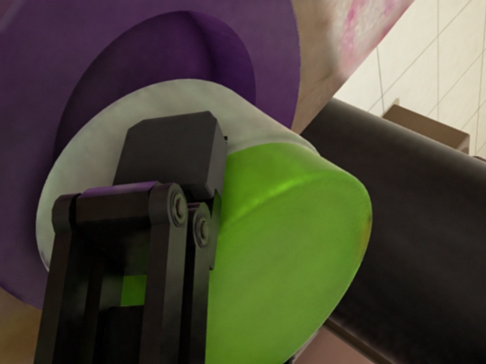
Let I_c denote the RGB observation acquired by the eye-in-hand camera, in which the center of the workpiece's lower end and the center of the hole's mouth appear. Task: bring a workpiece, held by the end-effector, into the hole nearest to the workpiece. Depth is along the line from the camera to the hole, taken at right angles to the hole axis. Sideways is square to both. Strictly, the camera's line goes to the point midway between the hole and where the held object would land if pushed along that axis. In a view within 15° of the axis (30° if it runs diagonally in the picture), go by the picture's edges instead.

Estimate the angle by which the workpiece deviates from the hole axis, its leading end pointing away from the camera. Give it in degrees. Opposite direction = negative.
2
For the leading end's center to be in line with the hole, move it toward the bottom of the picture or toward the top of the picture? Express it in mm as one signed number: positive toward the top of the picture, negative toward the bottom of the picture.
13.7
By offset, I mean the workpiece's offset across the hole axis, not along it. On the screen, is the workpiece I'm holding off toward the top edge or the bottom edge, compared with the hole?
bottom
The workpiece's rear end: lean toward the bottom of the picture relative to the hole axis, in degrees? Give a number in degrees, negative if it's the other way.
8
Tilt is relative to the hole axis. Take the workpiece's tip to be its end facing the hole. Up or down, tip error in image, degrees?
Up 8°
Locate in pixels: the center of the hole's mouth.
(168, 138)
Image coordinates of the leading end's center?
(153, 189)
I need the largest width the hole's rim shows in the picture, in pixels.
257
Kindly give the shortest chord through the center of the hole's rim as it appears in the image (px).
180
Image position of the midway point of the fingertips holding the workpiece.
(232, 223)
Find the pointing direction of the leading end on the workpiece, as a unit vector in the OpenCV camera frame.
[-0.62, -0.53, 0.58]
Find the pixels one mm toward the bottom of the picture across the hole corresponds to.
3.7
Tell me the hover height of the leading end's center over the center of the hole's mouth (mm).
5.0
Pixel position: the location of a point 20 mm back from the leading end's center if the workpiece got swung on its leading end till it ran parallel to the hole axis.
(203, 223)
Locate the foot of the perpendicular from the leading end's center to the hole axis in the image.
(180, 145)
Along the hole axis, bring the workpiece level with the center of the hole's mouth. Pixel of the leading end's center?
(141, 181)
